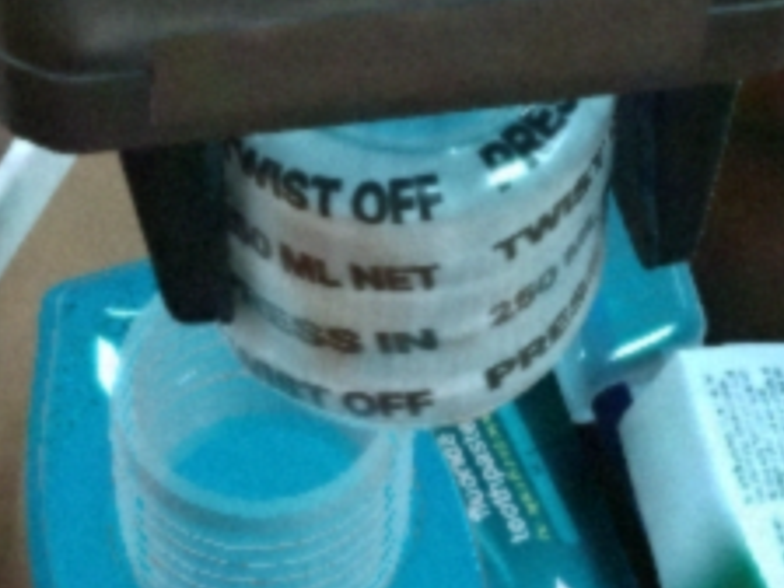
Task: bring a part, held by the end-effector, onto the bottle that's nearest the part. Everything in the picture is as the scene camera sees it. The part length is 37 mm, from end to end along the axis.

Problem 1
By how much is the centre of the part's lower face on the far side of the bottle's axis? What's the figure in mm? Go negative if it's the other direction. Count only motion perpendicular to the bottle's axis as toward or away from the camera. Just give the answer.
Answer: 9.0
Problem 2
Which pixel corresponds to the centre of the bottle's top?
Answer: (261, 382)
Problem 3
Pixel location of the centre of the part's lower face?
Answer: (398, 266)
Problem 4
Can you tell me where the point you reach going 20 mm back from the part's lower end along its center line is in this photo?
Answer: (404, 139)
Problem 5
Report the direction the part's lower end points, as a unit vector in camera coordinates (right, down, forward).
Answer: [-0.08, 0.53, 0.84]
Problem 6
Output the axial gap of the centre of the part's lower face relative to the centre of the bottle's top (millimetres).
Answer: 2.8 mm
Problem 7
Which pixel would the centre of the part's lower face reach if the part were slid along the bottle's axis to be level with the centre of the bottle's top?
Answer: (397, 283)
